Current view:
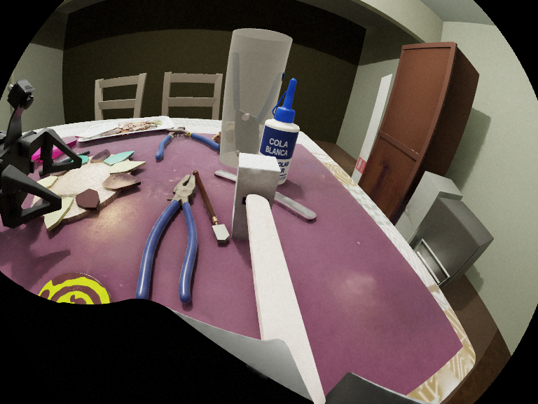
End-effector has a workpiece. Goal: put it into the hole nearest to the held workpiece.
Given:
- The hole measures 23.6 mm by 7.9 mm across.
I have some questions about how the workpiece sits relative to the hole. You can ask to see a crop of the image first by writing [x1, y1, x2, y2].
[220, 160, 320, 260]
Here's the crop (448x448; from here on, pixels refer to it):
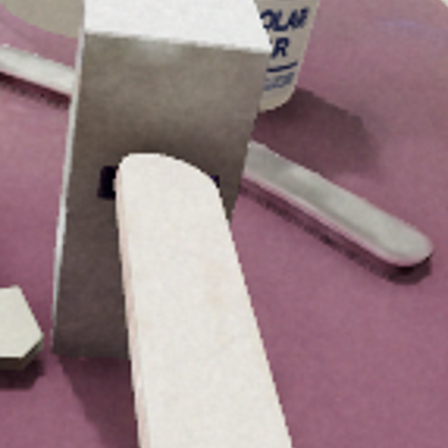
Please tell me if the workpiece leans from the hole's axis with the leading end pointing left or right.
left
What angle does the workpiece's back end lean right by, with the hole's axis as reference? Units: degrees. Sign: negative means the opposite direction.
2
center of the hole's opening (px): [158, 187]
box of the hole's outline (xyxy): [101, 167, 215, 206]
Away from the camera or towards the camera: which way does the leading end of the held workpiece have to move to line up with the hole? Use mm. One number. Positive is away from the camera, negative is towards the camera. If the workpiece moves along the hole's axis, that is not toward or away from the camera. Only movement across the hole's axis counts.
12
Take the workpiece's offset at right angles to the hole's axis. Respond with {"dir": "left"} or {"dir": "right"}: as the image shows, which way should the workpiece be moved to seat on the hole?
{"dir": "left"}
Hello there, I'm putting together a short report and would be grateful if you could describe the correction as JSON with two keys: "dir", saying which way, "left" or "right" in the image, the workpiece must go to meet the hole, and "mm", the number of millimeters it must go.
{"dir": "left", "mm": 1}
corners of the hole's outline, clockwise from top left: [106, 167], [215, 176], [209, 206], [101, 197]
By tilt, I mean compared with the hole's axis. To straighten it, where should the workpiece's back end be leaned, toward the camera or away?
It should be leaned away from the camera.
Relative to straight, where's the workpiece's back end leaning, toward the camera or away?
It's leaning toward the camera.
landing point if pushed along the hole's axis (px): [159, 139]
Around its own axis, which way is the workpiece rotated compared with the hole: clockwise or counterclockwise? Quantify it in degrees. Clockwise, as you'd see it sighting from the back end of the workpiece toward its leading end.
clockwise, 10°
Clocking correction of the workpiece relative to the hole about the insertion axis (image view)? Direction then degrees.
CCW 10 deg
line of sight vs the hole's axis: 36°
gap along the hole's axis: 9 mm
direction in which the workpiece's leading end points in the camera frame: [-0.14, -0.49, 0.86]
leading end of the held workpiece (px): [162, 164]
